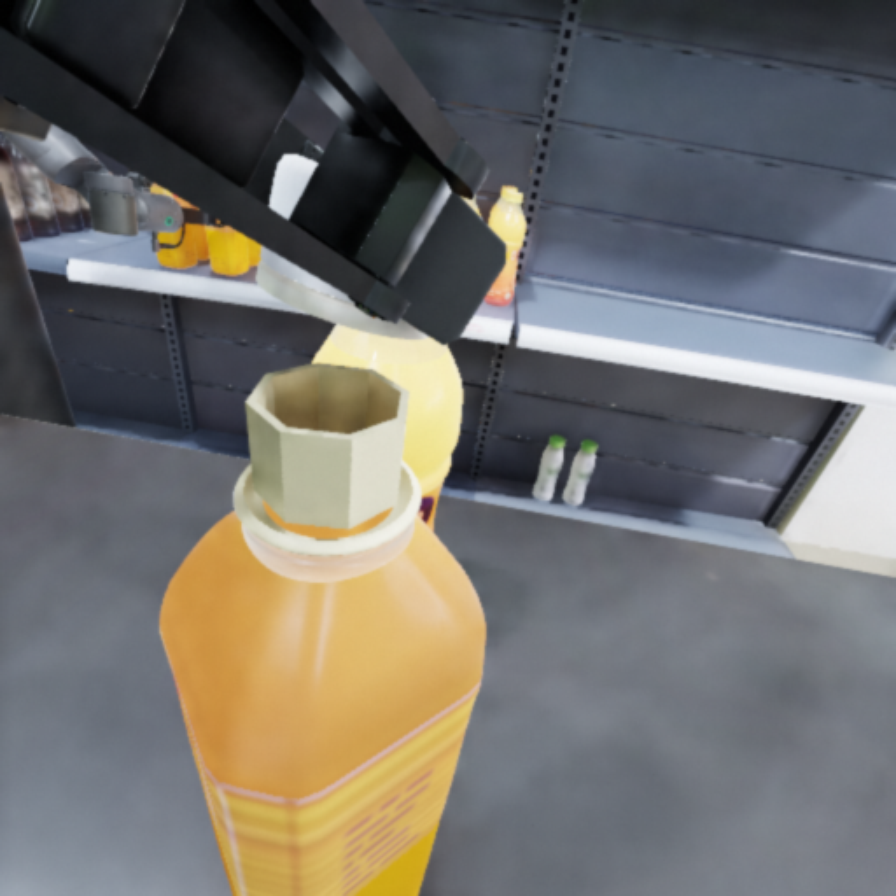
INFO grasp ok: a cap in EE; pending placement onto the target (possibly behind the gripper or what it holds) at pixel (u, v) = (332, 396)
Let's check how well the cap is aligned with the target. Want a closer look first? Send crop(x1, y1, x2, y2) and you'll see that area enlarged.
crop(190, 210, 540, 560)
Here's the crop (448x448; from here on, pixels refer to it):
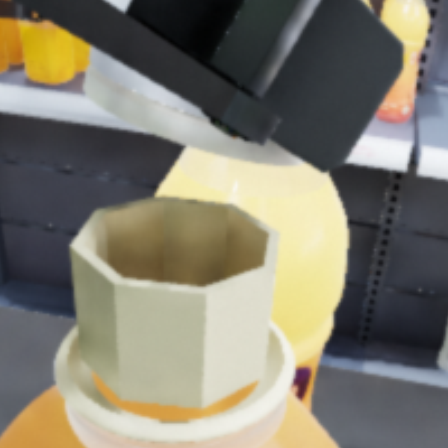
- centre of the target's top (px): (181, 238)
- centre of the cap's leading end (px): (201, 123)
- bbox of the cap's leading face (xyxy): [83, 82, 307, 168]
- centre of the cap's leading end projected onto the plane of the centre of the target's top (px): (199, 183)
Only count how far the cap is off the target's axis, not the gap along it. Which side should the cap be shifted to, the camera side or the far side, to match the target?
The camera side, 18 mm.
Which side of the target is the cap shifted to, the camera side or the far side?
The far side, 18 mm.
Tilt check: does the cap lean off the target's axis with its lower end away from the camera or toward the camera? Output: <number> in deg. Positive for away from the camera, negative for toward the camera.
-6
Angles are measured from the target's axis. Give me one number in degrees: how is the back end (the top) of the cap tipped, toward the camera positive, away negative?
-6°
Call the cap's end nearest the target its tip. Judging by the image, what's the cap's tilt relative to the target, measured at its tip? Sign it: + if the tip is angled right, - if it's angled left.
-13°
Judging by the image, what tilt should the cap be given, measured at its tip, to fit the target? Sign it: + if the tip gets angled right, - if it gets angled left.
13°
